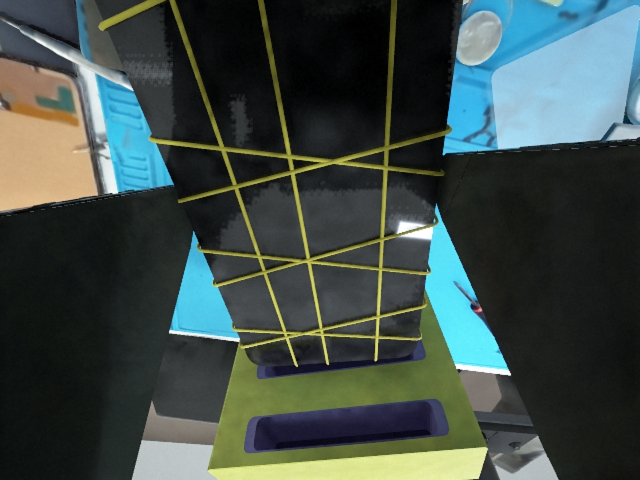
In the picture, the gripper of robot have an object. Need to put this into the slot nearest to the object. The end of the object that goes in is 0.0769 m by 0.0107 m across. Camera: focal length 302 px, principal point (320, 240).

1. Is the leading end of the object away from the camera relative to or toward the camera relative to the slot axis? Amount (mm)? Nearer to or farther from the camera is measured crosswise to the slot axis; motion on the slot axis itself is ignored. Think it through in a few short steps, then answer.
Leading end at (332, 356), slot at (337, 356)
Gap along the axis ≈ 18.6 mm
Pushed straight in, it lands at (339, 377)
Its miss has a component of 20.1 px toward the camera
Scale that way ≈ 1.8 px/mm
Offset = 20.1 / 1.8 = 11.2 mm
=> 11.2 mm toward
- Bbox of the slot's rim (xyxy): [263, 336, 418, 377]
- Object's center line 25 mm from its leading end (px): (327, 321)
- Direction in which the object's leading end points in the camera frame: [0.11, 0.80, 0.58]
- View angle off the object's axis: 33°
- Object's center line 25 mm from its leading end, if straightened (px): (322, 322)
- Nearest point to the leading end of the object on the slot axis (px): (331, 335)
